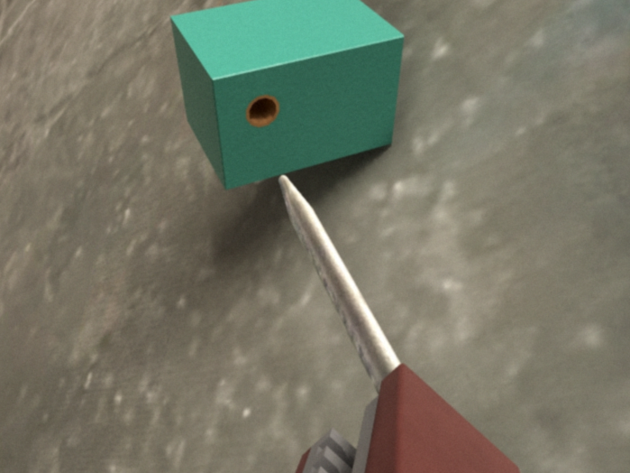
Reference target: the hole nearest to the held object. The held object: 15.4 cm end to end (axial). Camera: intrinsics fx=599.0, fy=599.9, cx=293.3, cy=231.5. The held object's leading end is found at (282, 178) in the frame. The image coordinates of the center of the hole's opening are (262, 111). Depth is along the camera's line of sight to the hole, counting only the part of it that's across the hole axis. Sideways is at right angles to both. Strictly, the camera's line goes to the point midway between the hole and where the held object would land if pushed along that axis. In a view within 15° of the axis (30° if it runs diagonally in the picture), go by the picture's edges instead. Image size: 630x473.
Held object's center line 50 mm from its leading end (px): (369, 339)
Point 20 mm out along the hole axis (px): (293, 153)
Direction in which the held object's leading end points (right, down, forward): [-0.29, -0.59, 0.76]
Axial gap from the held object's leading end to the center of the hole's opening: 2.70 cm
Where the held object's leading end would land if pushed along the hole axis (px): (242, 118)
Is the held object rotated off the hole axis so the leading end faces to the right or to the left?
Right
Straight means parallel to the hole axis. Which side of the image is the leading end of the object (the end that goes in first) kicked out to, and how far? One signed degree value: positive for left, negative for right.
-3°
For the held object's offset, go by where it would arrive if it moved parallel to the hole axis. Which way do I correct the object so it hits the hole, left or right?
right
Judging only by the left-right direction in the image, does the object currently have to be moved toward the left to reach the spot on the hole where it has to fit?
No
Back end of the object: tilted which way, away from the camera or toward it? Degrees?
Toward the camera, 8°
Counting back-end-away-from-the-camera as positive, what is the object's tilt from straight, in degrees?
-8 degrees
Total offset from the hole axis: 0.57 cm
